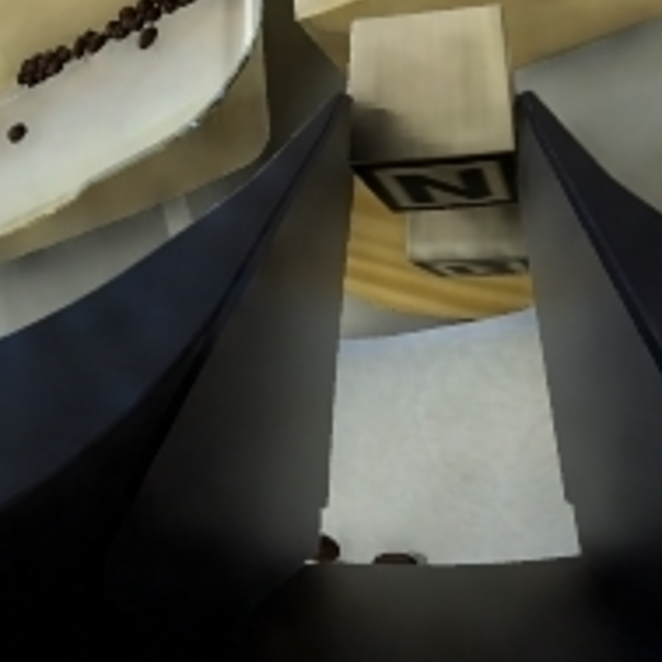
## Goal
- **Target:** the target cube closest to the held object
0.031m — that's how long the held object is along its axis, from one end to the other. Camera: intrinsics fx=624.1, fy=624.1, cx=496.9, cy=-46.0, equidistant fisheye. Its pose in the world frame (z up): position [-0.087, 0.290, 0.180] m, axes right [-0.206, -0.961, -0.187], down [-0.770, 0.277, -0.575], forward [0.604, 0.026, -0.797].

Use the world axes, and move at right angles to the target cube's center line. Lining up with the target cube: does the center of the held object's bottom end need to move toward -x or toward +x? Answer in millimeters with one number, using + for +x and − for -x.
-9
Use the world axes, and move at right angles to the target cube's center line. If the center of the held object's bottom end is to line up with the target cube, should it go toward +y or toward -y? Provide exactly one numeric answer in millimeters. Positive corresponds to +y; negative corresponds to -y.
3
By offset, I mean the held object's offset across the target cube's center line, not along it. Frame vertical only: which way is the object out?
Toward the top
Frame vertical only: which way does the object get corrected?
Toward the bottom
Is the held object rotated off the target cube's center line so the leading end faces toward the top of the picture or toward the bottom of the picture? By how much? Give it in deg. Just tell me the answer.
Down, 3.5°
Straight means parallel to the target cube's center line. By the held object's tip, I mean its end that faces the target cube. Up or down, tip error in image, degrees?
Down 3.5°
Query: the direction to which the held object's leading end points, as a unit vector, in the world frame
[-0.04, 0.10, -0.99]
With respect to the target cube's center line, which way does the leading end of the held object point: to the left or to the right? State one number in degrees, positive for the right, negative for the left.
-5.3
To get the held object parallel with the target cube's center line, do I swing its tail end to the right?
No
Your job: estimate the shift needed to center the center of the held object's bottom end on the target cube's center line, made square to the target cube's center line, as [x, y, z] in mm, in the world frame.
[-8.9, 2.6, 0.0]
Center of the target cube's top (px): [465, 200]
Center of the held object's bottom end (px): [455, 145]
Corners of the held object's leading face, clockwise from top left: [390, 91], [515, 79], [528, 202], [390, 214]
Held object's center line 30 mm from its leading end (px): [429, 81]
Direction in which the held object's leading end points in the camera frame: [0.09, 0.63, 0.77]
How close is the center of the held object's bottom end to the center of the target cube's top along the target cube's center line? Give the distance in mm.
Hard to tell from this far: probably 1 to 16 mm. A closer look would help.
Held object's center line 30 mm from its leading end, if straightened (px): [413, 92]
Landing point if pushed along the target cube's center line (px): [469, 162]
